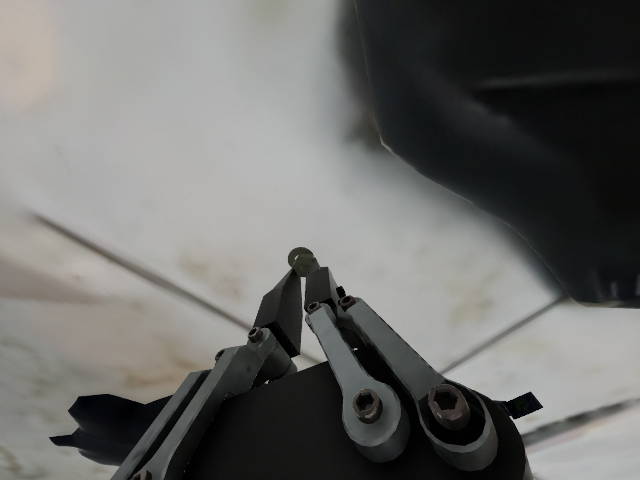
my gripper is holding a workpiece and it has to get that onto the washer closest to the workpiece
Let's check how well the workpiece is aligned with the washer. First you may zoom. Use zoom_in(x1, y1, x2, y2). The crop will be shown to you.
zoom_in(270, 200, 370, 300)
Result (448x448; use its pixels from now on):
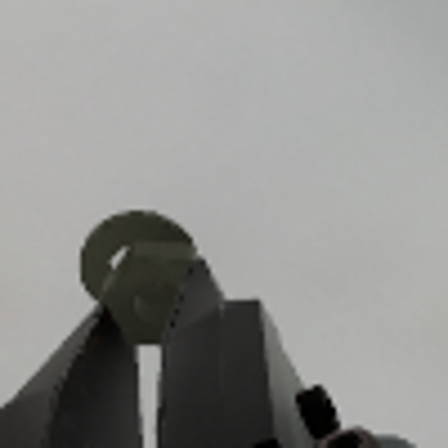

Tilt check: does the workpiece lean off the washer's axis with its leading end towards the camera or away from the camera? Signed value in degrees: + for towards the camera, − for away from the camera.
-5

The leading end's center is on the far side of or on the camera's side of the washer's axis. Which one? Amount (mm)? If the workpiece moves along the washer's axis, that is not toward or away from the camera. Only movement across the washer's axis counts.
Far side, 0.1 mm

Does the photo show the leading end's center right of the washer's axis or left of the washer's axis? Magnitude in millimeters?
Right, 3.2 mm

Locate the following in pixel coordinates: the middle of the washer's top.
(138, 270)

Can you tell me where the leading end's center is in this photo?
(159, 283)

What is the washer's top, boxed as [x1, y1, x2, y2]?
[79, 218, 198, 319]

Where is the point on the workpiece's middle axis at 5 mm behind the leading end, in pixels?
(158, 300)

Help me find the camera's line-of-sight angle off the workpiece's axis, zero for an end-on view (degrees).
28°

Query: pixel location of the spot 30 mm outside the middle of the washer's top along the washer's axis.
(126, 403)

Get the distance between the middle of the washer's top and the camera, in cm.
15.9 cm

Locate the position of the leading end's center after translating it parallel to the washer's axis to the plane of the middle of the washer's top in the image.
(160, 272)

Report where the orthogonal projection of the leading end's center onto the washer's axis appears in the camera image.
(137, 281)

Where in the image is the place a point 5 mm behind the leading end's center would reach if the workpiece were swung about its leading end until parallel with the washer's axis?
(158, 303)
